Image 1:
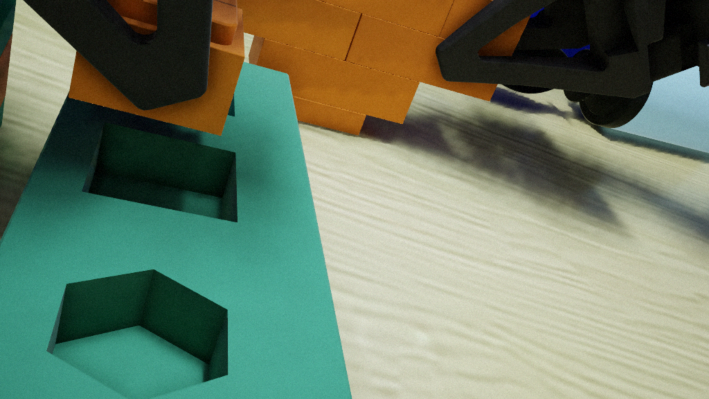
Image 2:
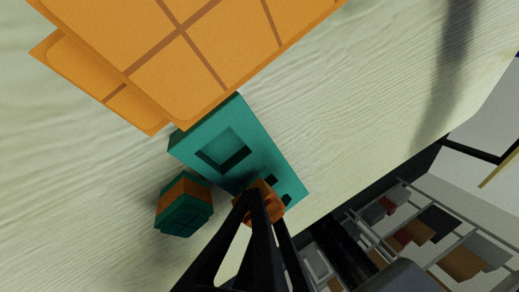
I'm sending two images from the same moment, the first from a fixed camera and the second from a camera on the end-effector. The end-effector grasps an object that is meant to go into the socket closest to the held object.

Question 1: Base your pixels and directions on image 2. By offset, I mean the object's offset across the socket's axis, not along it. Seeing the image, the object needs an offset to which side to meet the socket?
The right

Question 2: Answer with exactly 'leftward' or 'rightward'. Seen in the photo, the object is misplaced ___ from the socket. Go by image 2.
leftward

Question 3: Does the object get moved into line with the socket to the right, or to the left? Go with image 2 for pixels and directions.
right

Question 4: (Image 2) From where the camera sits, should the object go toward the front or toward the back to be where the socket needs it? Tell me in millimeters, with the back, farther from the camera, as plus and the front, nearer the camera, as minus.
+6.5 mm

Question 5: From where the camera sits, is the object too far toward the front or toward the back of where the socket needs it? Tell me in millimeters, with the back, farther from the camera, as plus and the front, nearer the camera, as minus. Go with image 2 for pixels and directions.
-6.5 mm
